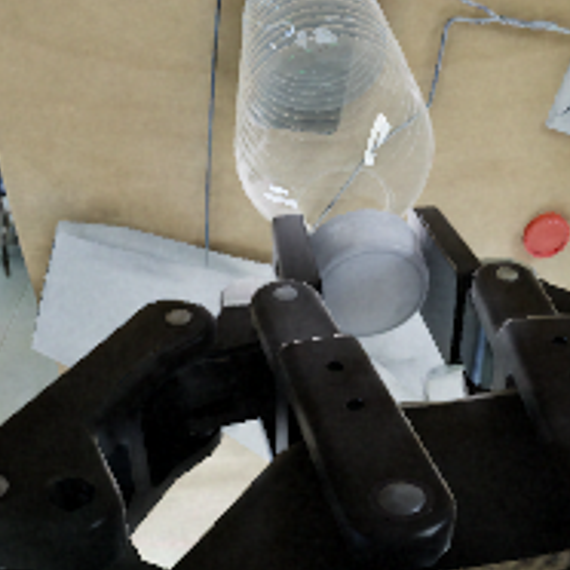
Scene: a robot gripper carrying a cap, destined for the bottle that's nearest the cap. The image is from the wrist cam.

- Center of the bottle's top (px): [344, 212]
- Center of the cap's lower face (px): [359, 261]
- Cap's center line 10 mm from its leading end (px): [367, 289]
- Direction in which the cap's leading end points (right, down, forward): [-0.01, -0.45, 0.89]
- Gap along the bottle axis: 31.7 mm
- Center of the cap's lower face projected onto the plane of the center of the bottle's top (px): [347, 188]
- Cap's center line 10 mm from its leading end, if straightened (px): [364, 288]
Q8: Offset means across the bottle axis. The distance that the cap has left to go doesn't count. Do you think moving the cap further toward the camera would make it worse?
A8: Yes
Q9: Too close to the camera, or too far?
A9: Too close.
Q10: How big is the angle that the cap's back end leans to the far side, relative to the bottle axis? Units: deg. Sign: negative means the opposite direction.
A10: 2
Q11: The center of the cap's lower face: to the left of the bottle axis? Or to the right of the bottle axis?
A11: Right
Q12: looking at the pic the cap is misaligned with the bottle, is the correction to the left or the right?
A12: to the left
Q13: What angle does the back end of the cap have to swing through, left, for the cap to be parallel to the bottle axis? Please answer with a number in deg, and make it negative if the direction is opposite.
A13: 4
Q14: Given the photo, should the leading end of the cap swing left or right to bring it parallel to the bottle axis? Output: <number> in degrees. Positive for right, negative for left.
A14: 4
